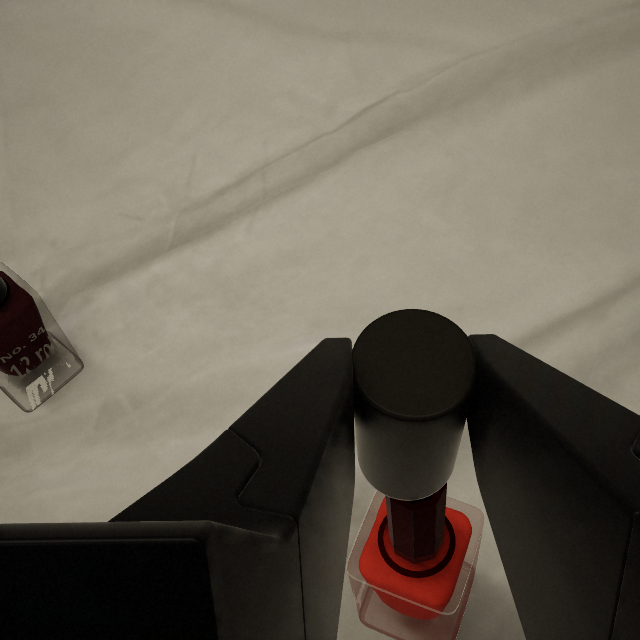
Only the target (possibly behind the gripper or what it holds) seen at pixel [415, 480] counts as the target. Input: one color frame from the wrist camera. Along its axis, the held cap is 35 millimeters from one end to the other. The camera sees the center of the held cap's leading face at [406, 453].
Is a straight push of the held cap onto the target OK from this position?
Not yet. Swing the held cap's upper end 2° left and 7° to the far side, pivoting on its lower end. Shift the held cap 0.001 m right and 0.006 m to the far side. Then push it straight on.
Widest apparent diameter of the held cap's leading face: 98 px
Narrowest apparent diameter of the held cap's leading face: 92 px
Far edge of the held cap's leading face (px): [405, 408]
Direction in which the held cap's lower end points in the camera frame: [0.07, 0.51, 0.86]

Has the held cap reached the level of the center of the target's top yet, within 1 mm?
No
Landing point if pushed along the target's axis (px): [408, 507]
